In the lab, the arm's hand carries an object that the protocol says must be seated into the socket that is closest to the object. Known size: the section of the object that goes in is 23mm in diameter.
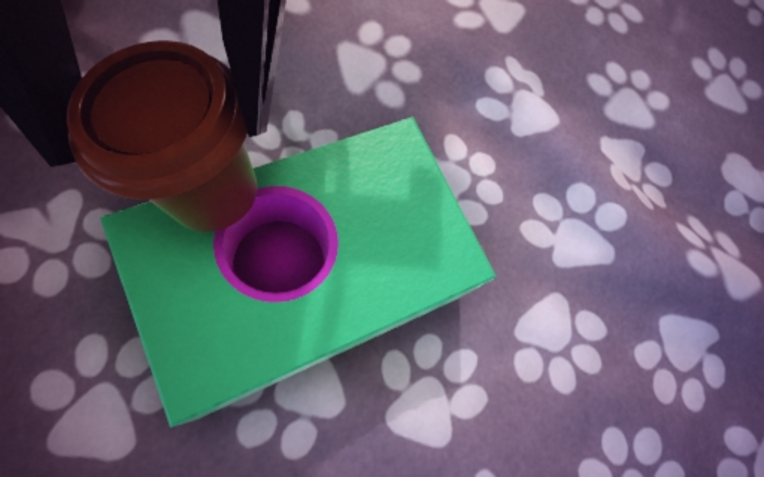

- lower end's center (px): (215, 194)
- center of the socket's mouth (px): (277, 241)
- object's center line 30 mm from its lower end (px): (153, 108)
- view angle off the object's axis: 35.2°
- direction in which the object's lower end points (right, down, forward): [0.02, 0.40, 0.92]
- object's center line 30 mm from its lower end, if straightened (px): (187, 124)
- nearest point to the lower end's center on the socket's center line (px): (276, 235)
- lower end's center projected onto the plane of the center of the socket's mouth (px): (218, 203)

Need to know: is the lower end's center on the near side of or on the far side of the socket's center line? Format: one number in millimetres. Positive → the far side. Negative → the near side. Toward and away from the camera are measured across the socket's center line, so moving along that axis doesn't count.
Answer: 12.9

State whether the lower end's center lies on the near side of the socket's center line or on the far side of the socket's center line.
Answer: far side

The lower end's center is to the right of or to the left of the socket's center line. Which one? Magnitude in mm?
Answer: left, 10.7 mm

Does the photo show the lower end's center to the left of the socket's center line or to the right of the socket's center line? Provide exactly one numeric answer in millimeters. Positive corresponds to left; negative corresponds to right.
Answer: 10.7

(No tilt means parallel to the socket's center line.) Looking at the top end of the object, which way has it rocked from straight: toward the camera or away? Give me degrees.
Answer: Away from the camera, 9.0°

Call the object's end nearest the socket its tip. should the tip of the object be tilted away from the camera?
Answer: yes
